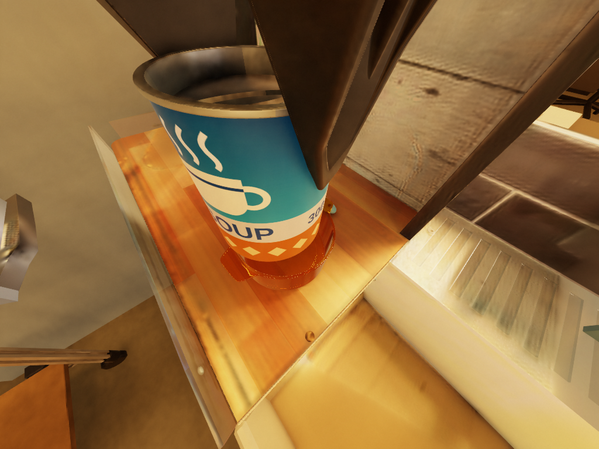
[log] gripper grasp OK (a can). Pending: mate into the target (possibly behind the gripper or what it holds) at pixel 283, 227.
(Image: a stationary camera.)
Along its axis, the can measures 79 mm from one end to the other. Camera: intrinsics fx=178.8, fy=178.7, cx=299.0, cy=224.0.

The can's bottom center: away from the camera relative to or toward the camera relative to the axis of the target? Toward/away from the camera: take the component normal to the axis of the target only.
Toward

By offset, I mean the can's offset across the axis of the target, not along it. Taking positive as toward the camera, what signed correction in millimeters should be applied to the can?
-7 mm

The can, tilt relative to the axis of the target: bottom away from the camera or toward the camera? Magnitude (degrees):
0 degrees

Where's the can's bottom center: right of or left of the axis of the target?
Left

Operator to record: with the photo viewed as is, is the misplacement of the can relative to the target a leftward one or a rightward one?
Leftward
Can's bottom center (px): [271, 217]
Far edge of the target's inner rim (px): [279, 192]
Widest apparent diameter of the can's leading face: 98 px
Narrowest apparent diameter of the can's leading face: 76 px
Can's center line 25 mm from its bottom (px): [268, 190]
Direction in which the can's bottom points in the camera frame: [-0.04, 0.60, 0.80]
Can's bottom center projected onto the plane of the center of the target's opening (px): [274, 235]
